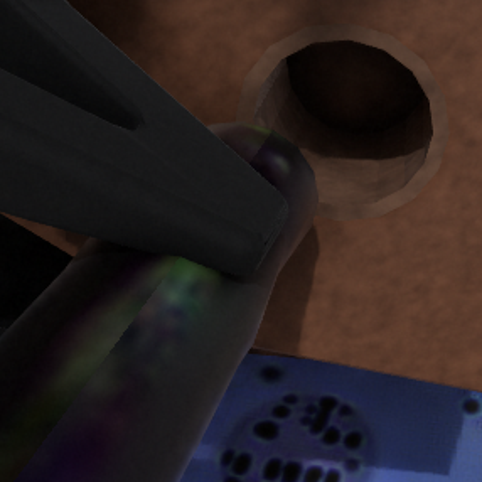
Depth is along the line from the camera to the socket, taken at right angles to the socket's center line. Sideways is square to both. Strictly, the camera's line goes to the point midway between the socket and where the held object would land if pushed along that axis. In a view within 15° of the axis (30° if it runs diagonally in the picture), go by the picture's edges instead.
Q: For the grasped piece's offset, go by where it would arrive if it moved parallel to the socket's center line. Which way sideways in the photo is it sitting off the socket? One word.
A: left
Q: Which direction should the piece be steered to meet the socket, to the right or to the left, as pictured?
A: It should be steered to the right.
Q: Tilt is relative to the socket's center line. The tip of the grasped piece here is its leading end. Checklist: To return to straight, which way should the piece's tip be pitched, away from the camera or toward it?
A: The tip should be pitched 2° toward the camera.
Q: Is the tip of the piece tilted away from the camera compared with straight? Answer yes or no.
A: yes
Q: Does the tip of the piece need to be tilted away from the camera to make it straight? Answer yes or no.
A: no
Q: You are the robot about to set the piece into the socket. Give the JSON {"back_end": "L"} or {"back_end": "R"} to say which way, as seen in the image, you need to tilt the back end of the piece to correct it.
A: {"back_end": "R"}
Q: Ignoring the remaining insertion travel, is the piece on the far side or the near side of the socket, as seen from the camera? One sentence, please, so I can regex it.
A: It is on the far side.
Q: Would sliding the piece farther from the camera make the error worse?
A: Yes
